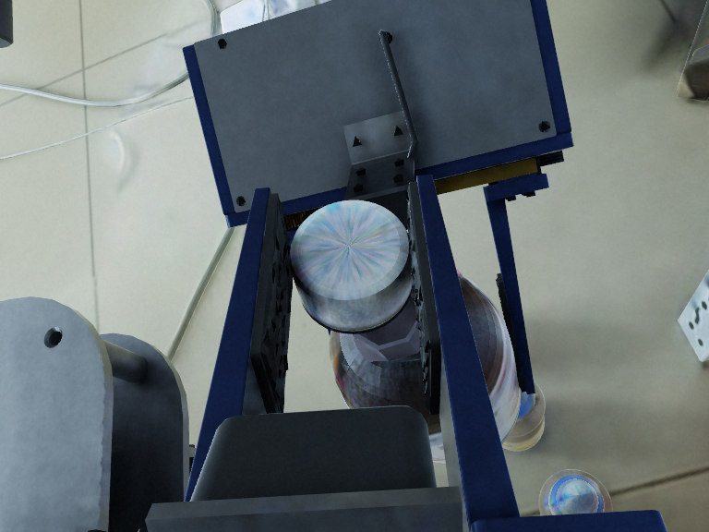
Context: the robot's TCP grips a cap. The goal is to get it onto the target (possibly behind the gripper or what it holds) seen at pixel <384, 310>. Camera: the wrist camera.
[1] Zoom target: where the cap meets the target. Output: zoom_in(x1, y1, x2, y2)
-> zoom_in(290, 190, 490, 390)
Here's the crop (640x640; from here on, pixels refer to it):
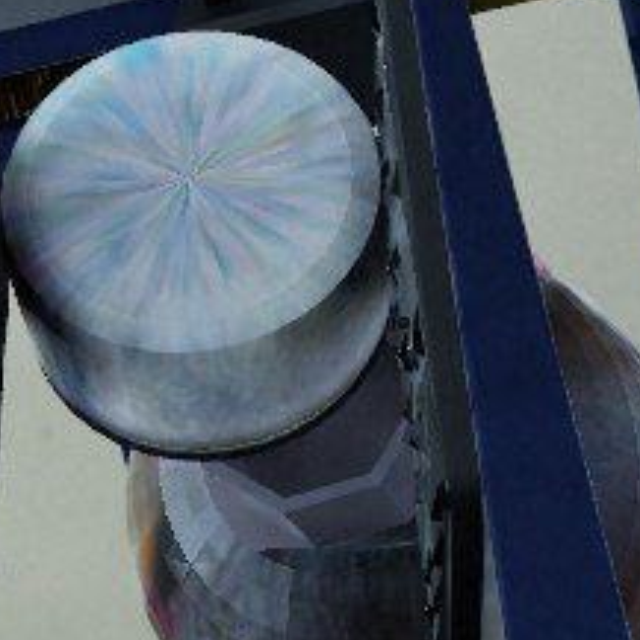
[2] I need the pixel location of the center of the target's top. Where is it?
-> (303, 385)
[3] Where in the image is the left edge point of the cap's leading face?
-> (28, 296)
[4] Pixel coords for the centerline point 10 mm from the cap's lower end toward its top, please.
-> (197, 234)
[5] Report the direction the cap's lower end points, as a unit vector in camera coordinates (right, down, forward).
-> [0.10, 0.52, 0.85]
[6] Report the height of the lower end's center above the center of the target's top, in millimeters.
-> 33.8
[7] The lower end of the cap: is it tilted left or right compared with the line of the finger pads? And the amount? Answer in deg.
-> 1 degree right
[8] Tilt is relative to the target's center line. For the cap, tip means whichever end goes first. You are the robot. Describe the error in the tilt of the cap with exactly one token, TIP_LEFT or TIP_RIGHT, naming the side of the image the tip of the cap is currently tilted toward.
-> TIP_LEFT
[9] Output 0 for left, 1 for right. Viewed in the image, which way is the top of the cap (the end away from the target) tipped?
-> 1
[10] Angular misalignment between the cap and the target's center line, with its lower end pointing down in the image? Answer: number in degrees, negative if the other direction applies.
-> 9
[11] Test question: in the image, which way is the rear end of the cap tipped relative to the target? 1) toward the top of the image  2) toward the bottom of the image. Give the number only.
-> 1
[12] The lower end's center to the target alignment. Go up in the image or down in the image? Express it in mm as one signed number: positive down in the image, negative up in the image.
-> -2.7
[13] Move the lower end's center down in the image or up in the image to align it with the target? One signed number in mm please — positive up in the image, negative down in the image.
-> 2.7
